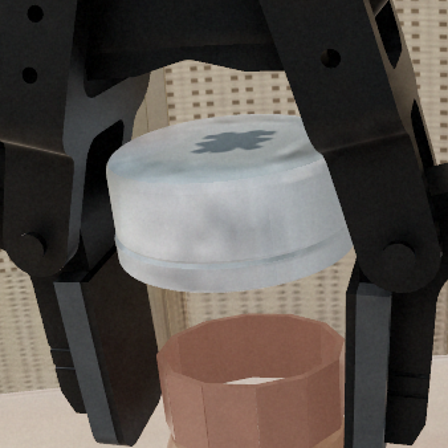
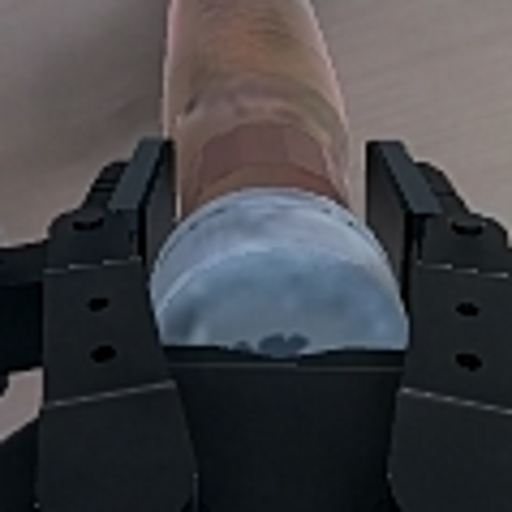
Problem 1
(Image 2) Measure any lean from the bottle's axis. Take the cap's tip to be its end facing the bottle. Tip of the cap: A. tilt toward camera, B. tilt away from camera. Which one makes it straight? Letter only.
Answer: A
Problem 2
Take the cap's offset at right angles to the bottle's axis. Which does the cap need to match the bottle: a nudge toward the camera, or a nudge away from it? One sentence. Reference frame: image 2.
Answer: It needs a nudge away from the camera.
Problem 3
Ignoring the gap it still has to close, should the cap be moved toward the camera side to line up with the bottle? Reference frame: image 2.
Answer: No
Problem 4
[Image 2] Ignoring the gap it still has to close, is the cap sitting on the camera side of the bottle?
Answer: Yes
